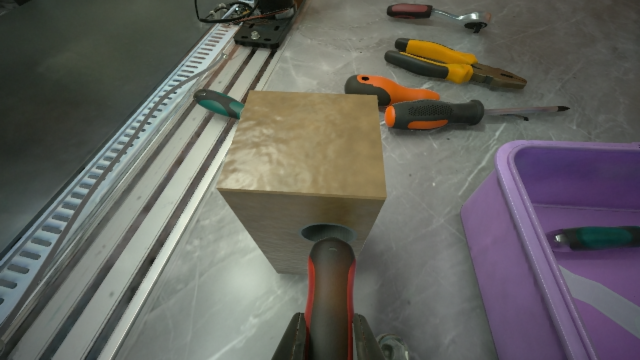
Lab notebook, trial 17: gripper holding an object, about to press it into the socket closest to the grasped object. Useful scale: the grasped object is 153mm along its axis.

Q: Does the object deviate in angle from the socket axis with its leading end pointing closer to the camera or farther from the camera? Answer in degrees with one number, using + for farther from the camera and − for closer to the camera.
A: -6
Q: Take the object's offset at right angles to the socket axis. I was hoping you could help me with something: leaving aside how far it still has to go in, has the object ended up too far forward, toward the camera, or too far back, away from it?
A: back
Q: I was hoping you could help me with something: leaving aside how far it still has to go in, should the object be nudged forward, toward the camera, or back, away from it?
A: forward
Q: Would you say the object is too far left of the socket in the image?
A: No
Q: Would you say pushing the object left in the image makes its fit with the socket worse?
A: No
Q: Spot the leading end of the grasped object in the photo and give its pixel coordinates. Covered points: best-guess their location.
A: (332, 238)
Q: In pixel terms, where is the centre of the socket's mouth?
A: (327, 234)
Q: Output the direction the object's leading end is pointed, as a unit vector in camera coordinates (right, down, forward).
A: [0.07, -0.89, 0.44]
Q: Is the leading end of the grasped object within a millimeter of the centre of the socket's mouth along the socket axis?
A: Yes
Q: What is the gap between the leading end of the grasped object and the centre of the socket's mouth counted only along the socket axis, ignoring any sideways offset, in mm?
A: 0.9 mm
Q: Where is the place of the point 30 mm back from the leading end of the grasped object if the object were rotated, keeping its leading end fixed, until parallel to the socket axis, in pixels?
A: (329, 318)
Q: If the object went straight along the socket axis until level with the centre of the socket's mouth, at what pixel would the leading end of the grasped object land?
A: (332, 237)
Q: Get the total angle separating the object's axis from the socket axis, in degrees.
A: 6°
